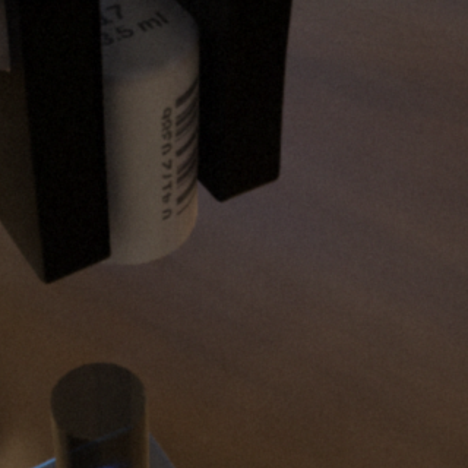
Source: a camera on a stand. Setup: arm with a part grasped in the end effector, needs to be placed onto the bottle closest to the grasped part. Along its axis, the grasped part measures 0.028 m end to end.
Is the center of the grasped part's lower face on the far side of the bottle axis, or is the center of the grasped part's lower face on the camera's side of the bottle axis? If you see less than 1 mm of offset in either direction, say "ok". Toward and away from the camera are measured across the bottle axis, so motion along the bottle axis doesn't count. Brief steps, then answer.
Bottom at x=124, y=212, bottle at x=98, y=400
Gap along the axis ≈ 32.1 mm
Pushed straight on, it lands at x=130, y=382
Its miss has a component of 16.5 px away from the camera
Scale that way ≈ 5.95 px/mm
Offset = 16.5 / 5.95 = 2.8 mm
Final answer: far side
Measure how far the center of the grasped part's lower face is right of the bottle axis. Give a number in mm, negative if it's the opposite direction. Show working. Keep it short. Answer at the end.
Bottom at x=124, y=212, bottle at x=98, y=400
Gap along the axis ≈ 32.1 mm
Pushed straight on, it lands at x=130, y=382
Its miss has a component of 32.5 px right
Scale that way ≈ 7.42 px/mm
Offset = 32.5 / 7.42 = 4.4 mm
Final answer: 4.4
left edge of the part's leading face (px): x=51, y=216
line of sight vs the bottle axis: 37 degrees
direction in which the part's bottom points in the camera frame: [-0.01, 0.73, 0.68]
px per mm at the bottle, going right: 7.5
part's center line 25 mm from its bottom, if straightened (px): x=118, y=41
